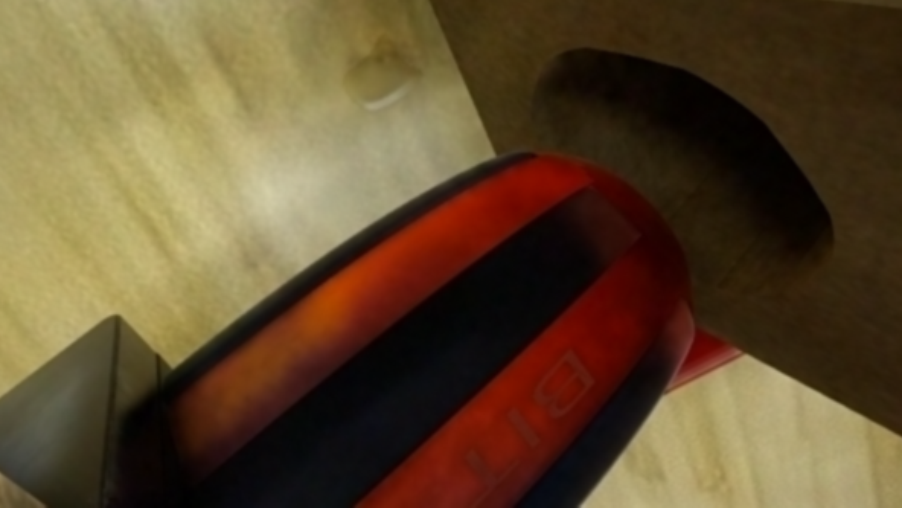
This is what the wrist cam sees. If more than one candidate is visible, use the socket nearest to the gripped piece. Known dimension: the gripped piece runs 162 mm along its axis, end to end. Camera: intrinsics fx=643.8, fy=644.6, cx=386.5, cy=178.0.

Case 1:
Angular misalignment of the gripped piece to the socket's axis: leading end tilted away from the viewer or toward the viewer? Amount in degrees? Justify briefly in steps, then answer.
If it were straight, the gripped piece would be seen about 63° from end-on
It's seen about 67° from end-on
Its back end leans 67 - 63 = 4° away from the viewer, so its leading end points toward the viewer
=> toward, 4°

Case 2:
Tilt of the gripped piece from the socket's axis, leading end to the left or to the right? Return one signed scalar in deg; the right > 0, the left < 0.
6

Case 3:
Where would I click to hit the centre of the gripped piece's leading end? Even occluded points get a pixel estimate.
(625, 216)

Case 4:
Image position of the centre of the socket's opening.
(657, 178)

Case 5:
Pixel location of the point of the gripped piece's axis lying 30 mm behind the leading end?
(385, 426)

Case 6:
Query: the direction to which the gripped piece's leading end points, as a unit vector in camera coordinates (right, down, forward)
[0.77, -0.61, 0.16]

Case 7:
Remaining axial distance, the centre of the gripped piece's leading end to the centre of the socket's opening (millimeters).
5.2 mm

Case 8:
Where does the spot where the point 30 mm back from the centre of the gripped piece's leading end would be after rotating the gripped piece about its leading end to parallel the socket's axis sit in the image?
(410, 457)

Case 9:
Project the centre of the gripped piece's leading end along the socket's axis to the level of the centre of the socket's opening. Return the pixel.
(657, 180)
